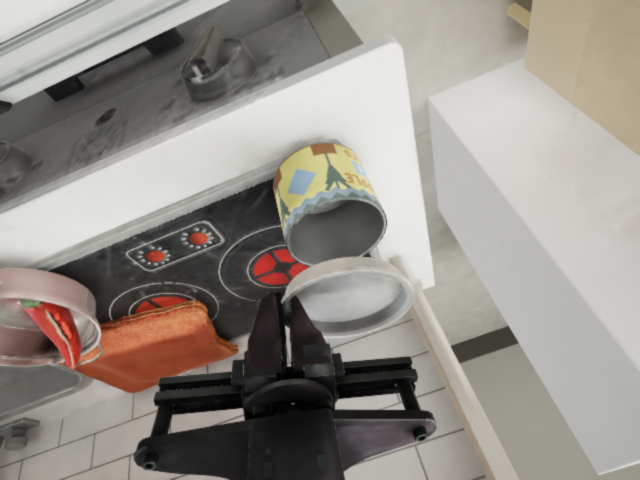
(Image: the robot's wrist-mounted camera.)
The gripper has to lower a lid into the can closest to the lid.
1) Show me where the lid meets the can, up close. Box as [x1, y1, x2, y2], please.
[200, 120, 450, 370]
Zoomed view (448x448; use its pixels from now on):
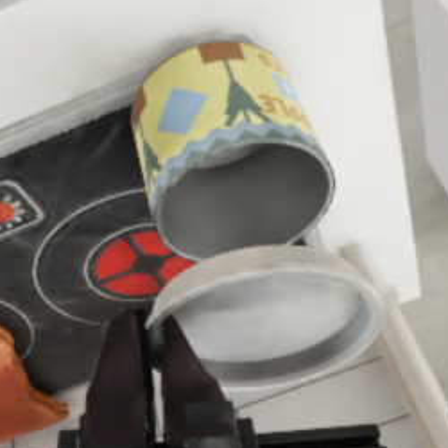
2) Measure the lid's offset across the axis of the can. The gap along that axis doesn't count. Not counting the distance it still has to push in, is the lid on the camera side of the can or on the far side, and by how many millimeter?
On the camera side, 17.6 mm.
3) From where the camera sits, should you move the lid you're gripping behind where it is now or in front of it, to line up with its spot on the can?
Behind
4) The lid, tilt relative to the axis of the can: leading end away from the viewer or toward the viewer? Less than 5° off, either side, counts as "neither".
neither
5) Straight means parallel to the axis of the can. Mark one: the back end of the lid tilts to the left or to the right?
left
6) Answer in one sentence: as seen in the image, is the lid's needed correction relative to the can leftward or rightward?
Its needed correction is rightward.
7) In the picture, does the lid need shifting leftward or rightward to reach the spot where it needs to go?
It needs shifting rightward.
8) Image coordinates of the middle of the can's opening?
(246, 207)
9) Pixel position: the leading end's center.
(258, 306)
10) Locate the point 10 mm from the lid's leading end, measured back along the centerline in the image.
(263, 339)
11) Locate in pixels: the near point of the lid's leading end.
(237, 248)
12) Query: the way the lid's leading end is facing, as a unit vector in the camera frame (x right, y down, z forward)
[-0.11, -0.78, 0.62]
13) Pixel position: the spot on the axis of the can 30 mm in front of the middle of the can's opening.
(270, 279)
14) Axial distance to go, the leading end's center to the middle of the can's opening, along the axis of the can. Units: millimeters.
48.5 mm
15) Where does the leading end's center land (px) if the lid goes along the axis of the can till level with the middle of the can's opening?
(218, 180)
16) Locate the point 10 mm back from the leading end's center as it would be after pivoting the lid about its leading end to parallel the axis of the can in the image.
(268, 338)
